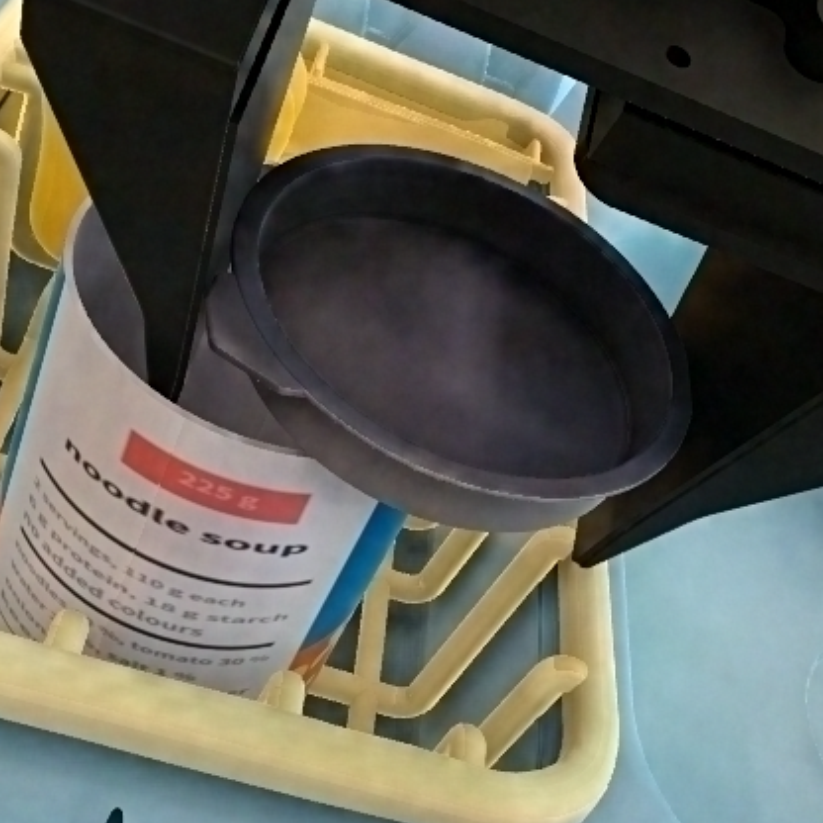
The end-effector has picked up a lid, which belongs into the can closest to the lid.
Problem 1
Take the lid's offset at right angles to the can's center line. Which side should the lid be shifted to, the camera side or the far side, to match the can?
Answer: The far side, 4.6 mm.
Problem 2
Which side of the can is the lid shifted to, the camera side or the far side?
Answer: The camera side, 4.6 mm.
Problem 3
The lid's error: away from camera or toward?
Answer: Toward the camera.
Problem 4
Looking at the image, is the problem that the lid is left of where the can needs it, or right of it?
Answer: It's right of it.
